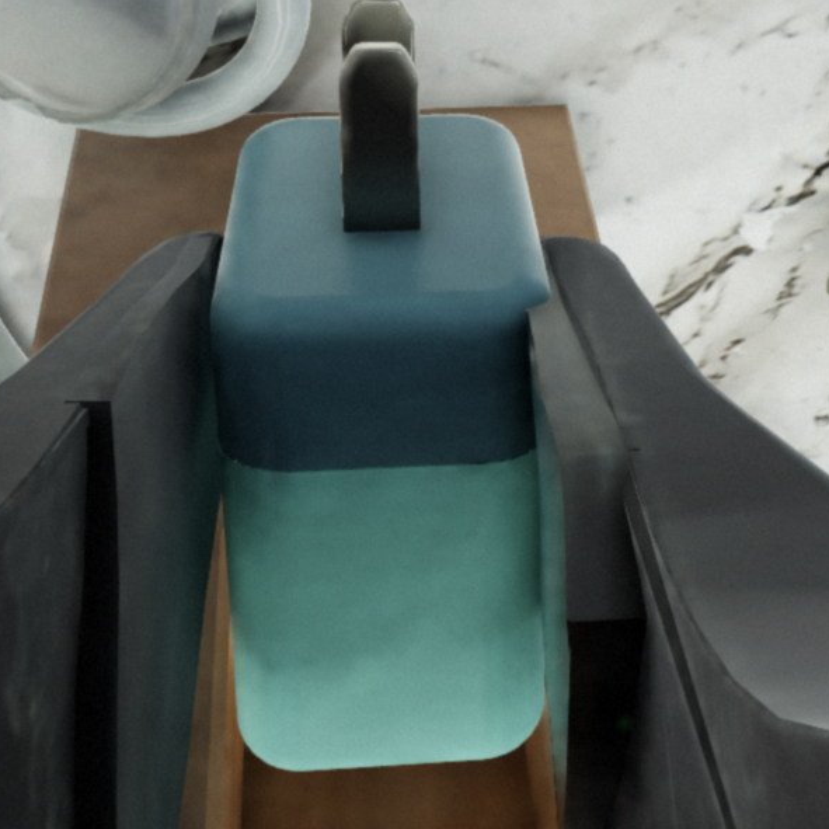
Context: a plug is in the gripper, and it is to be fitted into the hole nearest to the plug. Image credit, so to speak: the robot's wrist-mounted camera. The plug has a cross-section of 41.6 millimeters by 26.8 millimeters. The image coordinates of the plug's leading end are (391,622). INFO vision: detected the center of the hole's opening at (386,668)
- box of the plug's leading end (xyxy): [244, 493, 540, 789]
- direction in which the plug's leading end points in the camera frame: [-0.02, 0.93, 0.37]
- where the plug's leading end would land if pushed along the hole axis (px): (391,699)
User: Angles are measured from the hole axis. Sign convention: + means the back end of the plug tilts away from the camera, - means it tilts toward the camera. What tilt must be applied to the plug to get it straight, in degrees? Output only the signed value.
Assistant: -12.2
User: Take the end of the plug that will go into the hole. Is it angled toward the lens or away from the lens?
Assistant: Toward the lens
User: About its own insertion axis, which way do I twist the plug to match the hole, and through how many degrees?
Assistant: Counterclockwise, through 1.8 degrees.
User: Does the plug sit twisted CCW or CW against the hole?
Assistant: It sits twisted 1.8° CW.
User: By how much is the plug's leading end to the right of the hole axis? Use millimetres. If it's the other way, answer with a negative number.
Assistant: 0.6
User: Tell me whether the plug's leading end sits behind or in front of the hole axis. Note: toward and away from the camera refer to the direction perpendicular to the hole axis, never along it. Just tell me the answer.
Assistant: in front
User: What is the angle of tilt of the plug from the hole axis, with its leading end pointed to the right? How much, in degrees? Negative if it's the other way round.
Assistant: 0.5
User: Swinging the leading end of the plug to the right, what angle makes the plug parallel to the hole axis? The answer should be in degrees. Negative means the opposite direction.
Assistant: -0.5
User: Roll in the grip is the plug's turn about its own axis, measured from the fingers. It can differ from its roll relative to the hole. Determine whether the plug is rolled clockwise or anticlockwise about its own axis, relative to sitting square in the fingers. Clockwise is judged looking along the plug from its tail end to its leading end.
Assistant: anticlockwise
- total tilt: 12.2°
